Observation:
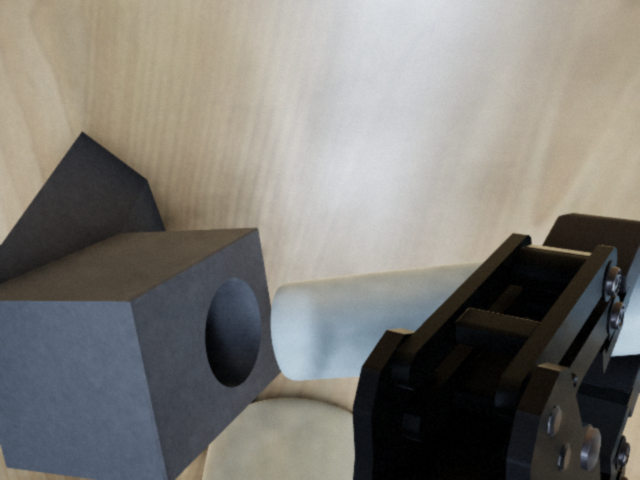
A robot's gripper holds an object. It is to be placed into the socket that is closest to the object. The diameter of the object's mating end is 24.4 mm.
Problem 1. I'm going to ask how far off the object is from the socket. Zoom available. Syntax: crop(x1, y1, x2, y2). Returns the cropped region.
crop(210, 180, 480, 450)
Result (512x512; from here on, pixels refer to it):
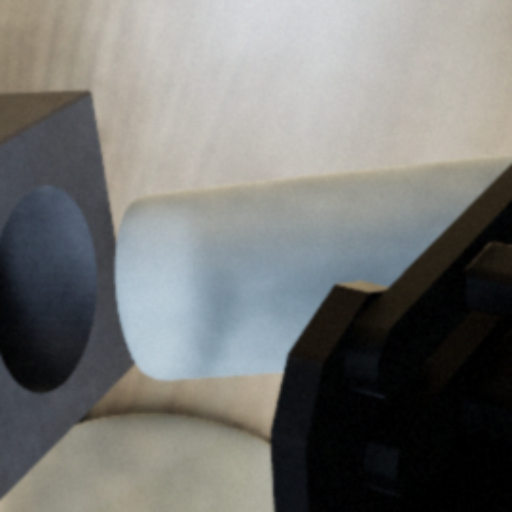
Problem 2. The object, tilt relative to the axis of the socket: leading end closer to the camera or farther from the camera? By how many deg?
closer, 7°
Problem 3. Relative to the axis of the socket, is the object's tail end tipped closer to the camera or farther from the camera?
farther
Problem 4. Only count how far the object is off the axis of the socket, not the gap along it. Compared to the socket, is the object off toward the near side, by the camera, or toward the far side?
Toward the far side, 8.4 mm.
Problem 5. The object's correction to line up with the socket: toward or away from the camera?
Toward
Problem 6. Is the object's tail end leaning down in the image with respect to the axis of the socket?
no
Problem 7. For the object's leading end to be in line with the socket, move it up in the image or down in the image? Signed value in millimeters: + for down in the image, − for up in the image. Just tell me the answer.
0.5
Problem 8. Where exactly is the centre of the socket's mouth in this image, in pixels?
(47, 288)
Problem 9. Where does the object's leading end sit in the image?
(144, 287)
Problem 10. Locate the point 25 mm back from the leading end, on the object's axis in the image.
(329, 270)
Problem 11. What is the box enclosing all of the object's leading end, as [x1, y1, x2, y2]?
[110, 196, 173, 380]
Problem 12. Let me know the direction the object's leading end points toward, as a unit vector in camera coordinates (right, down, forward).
[-0.95, 0.12, 0.28]
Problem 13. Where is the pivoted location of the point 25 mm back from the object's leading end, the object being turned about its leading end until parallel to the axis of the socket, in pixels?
(324, 292)
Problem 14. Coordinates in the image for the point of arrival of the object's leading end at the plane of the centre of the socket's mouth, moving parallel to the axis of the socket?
(79, 286)
